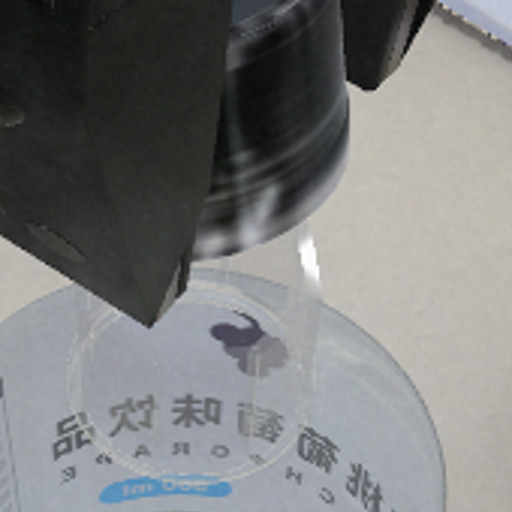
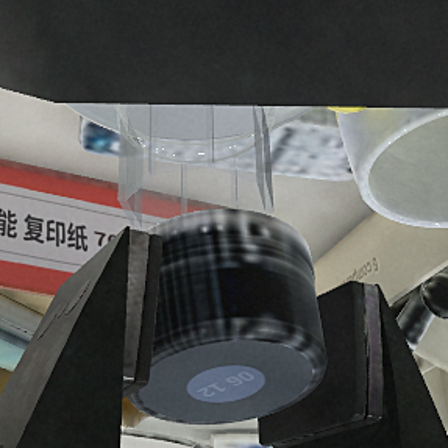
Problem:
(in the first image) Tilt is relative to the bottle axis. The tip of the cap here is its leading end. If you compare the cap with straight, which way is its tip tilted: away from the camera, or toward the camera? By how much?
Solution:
Toward the camera, 6 degrees

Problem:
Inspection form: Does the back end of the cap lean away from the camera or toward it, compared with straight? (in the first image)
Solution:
The back end leans 6° away from the camera.

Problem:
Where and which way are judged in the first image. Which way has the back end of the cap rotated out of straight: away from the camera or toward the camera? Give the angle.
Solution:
Away from the camera, 6°

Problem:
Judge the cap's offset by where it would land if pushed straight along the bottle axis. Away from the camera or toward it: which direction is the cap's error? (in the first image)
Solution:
Away from the camera.

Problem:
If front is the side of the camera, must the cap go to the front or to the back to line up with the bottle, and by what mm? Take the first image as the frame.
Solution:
To the front, 2.1 mm.

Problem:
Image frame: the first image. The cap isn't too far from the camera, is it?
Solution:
Yes, it is.

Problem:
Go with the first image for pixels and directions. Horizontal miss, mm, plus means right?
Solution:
-1.7 mm

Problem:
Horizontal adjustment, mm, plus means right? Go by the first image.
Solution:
1.7 mm

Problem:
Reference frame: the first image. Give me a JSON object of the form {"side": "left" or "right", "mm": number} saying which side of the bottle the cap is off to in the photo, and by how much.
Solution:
{"side": "left", "mm": 1.7}

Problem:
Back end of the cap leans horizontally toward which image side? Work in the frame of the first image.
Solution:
Left

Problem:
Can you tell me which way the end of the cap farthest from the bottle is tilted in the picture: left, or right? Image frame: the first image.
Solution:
Left
